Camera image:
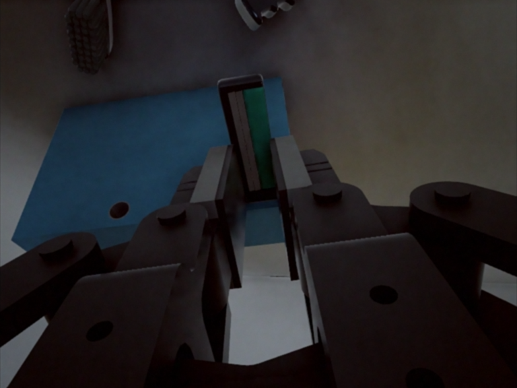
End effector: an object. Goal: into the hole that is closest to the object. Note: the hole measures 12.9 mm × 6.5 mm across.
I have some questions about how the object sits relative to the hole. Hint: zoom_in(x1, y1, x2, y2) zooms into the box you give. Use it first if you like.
zoom_in(190, 60, 350, 220)
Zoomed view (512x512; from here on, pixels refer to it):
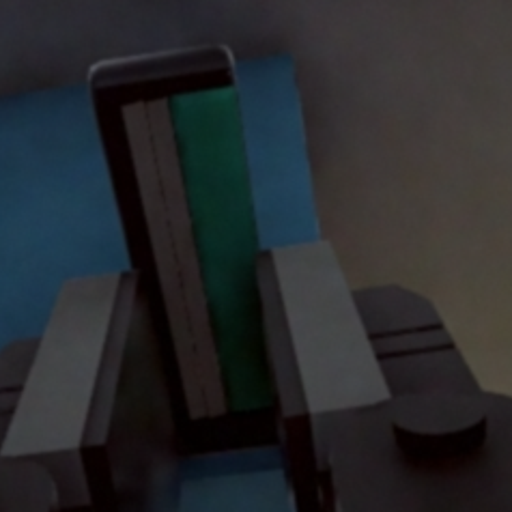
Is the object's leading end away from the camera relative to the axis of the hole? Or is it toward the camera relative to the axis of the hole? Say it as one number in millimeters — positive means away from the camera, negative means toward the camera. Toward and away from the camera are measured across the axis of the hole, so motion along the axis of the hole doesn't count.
0
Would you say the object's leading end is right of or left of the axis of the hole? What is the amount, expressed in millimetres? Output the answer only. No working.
0 mm
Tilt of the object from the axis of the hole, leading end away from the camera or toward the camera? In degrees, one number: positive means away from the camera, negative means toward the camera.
-7.5
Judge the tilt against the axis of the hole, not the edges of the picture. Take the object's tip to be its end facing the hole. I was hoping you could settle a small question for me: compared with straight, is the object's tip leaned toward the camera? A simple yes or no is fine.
Yes
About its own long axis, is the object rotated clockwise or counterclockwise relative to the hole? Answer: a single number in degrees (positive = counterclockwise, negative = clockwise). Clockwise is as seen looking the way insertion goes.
1.0
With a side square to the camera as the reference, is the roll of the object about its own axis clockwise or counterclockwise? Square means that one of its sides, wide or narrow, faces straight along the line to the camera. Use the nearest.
Clockwise
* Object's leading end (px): [225, 415]
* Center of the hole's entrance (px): [226, 424]
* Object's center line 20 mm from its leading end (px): [195, 256]
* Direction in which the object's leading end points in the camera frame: [0.14, 0.69, 0.71]
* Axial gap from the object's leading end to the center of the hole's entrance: 1 mm
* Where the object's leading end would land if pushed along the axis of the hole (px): [227, 421]
